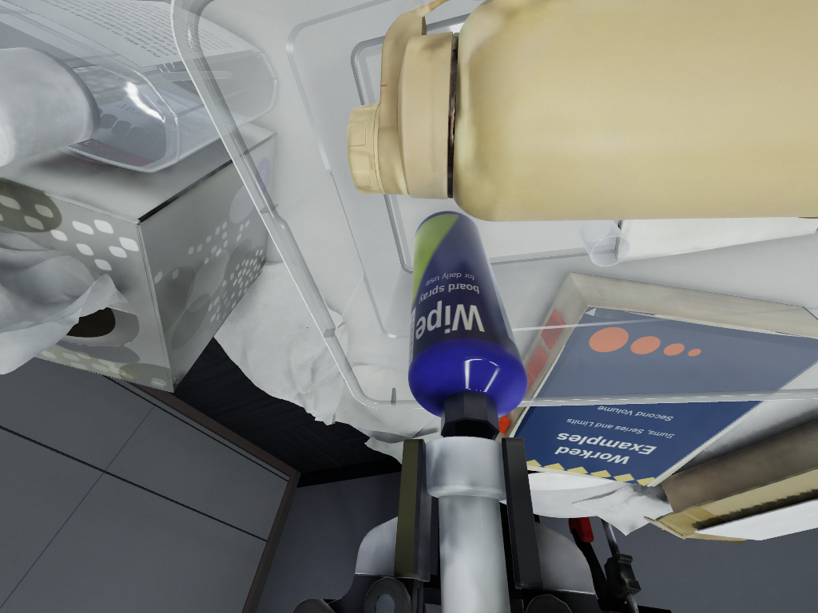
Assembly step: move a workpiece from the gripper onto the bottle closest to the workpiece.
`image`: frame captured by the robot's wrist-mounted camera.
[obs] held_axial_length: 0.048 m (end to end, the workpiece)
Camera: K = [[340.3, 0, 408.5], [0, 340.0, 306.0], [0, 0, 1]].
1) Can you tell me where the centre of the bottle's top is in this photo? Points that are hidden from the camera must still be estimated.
(469, 433)
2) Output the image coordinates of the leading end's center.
(464, 446)
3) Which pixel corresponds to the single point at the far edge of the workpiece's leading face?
(465, 456)
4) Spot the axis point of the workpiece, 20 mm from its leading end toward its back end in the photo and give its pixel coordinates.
(467, 512)
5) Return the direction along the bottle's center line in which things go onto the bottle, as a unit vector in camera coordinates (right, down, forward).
[0.10, -0.65, 0.75]
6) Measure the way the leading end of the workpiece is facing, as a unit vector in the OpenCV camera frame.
[0.06, -0.81, 0.59]
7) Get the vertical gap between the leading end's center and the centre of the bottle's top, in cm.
0.97
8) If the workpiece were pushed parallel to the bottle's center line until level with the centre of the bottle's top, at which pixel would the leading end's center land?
(464, 422)
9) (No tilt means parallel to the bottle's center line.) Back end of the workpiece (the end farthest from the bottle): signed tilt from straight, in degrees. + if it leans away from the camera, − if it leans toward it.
13°
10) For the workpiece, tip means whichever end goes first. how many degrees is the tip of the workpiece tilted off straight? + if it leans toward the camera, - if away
+13°
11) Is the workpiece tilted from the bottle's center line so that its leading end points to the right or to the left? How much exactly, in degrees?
0 deg
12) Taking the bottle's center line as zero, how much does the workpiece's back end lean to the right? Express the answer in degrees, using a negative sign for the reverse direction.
0
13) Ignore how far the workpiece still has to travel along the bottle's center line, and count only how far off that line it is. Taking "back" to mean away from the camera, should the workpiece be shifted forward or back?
back
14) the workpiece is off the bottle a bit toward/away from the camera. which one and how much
toward, 7.9 mm
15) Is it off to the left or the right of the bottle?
left
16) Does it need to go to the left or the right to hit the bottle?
right
